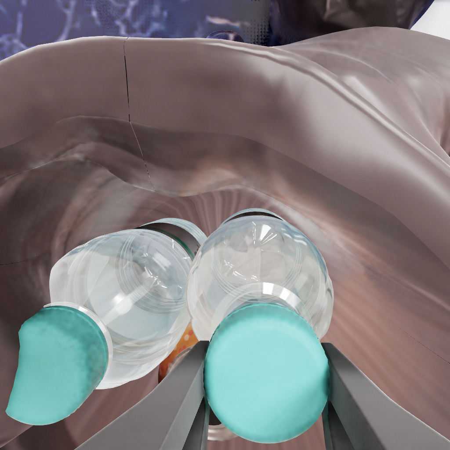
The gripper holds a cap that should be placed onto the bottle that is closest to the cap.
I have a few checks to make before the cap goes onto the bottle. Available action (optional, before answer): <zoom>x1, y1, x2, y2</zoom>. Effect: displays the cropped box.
<zoom>160, 240, 370, 450</zoom>
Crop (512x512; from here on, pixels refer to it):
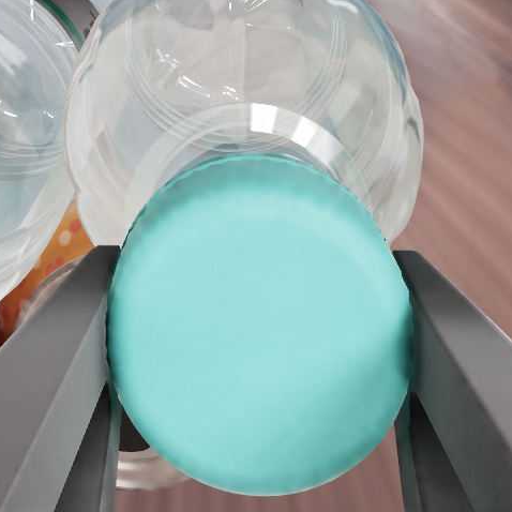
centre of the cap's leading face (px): (254, 290)
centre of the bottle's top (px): (247, 227)
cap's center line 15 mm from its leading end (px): (258, 341)
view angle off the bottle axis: 20°
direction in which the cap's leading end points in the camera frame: [0.07, 0.01, 1.00]
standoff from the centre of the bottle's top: 0.0152 m
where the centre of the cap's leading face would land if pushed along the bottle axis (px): (250, 242)
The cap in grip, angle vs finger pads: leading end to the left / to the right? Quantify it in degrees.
0°
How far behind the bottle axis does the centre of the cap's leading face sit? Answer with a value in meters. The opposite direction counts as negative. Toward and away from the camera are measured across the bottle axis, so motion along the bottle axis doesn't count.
0.0020
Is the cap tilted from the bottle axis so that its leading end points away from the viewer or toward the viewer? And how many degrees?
away, 5°
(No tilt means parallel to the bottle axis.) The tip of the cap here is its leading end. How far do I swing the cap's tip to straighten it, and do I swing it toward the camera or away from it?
5°, toward the camera
